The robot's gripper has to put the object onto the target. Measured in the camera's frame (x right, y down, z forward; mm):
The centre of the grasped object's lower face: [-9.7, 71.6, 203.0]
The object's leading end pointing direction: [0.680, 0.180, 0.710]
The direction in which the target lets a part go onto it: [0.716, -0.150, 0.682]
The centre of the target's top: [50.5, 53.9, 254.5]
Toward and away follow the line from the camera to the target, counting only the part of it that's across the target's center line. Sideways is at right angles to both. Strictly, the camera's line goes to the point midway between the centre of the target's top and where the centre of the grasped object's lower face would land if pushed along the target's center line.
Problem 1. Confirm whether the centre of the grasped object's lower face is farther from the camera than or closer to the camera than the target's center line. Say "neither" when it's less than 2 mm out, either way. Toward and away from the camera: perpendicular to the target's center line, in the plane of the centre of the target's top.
Farther
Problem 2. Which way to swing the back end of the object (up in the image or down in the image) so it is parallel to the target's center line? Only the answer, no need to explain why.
Down
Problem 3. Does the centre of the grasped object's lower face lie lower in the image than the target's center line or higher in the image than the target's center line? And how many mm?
Lower, 2.8 mm
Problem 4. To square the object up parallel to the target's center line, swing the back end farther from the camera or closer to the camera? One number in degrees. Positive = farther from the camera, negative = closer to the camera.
+12
